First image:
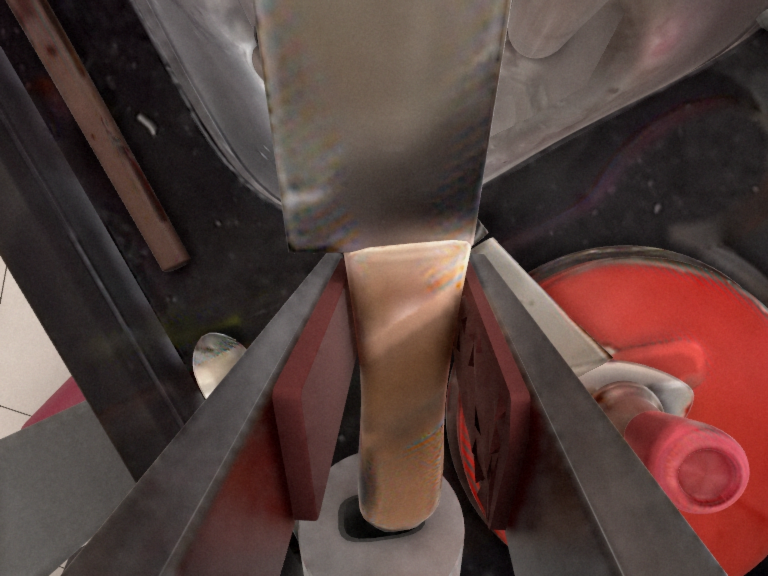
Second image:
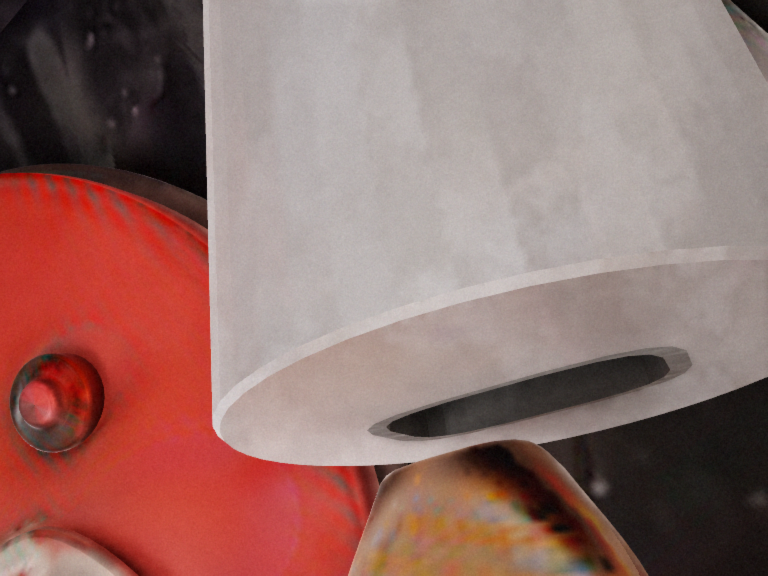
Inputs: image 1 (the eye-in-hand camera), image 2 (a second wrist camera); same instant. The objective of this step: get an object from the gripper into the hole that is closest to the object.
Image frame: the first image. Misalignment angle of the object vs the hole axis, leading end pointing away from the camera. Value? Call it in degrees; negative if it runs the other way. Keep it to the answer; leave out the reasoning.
14
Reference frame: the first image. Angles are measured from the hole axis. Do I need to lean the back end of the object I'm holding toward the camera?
No.
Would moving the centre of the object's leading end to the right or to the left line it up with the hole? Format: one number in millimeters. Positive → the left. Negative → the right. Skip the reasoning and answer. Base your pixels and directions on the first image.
6.1
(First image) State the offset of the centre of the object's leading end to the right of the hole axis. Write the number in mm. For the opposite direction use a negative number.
6.1
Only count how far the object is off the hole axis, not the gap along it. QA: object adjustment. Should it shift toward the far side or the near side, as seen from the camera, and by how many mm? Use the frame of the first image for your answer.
Far side, 2.9 mm
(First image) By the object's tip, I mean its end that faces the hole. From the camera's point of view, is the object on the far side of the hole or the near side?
The near side
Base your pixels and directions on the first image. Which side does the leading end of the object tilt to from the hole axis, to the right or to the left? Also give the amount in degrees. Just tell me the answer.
0 degrees
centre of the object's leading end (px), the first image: (398, 511)
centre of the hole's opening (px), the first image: (381, 514)
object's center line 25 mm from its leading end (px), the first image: (398, 479)
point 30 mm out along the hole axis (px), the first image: (380, 455)
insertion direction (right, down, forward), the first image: [0.01, 0.92, 0.39]
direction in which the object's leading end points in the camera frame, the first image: [0.02, 0.79, 0.61]
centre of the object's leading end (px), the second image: (469, 467)
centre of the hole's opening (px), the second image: (522, 402)
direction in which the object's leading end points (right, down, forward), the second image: [-0.05, -0.78, 0.62]
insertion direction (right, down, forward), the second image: [-0.14, -0.89, 0.42]
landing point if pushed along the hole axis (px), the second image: (458, 410)
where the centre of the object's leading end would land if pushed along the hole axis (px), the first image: (397, 521)
